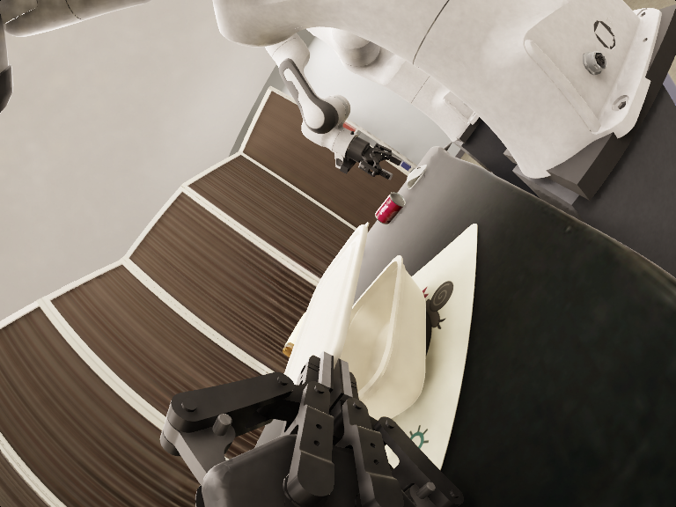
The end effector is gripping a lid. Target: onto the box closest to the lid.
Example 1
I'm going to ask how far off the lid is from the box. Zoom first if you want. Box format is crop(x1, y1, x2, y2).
crop(180, 170, 480, 470)
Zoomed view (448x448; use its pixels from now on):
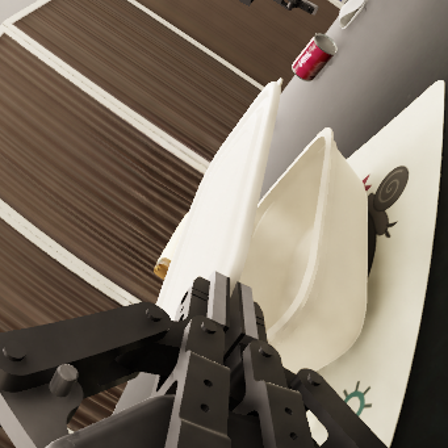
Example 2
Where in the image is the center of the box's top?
(265,244)
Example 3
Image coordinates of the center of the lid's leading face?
(218,218)
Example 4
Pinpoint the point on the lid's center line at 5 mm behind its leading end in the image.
(211,214)
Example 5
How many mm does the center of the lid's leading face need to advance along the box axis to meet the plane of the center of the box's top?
34.5 mm
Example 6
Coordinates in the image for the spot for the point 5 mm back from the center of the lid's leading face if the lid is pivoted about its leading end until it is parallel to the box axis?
(211,213)
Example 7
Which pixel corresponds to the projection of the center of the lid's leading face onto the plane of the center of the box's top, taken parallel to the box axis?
(264,247)
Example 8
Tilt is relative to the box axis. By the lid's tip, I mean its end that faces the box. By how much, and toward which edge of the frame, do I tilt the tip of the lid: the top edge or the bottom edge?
6° toward the bottom edge
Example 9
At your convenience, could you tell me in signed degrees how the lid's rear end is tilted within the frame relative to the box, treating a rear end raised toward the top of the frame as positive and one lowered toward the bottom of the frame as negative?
-6°
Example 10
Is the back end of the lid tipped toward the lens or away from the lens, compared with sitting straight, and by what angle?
Toward the lens, 5°
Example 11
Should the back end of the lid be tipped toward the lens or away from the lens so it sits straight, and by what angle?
Away from the lens, 5°
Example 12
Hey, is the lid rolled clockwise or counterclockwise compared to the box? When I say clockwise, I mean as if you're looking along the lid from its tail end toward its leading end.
Clockwise
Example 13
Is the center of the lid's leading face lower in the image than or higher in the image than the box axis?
Lower
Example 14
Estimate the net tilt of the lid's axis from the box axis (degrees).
8°
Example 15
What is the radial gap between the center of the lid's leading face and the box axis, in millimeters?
2.1 mm
